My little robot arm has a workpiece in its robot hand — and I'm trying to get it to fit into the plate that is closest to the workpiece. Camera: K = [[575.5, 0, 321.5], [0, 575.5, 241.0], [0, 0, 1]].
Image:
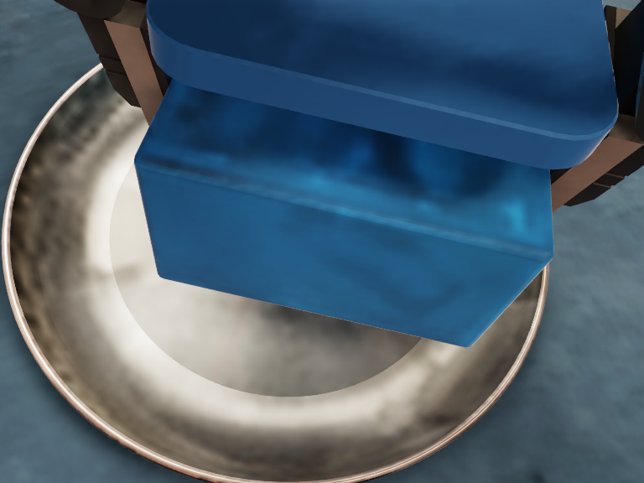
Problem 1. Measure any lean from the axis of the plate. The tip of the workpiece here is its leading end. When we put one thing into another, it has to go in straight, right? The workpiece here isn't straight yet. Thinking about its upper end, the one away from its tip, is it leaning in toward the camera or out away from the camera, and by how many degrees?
Out away from the camera, 4 degrees.
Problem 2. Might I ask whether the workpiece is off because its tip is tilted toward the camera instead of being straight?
Yes
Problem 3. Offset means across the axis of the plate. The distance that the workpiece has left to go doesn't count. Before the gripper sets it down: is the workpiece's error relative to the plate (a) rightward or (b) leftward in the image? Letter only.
a
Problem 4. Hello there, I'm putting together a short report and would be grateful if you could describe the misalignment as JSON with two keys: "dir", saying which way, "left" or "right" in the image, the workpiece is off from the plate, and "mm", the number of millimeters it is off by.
{"dir": "right", "mm": 11}
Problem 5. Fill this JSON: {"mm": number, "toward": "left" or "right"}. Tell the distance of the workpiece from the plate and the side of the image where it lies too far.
{"mm": 11, "toward": "right"}
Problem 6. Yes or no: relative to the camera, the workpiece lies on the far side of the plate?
No
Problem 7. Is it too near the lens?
Yes
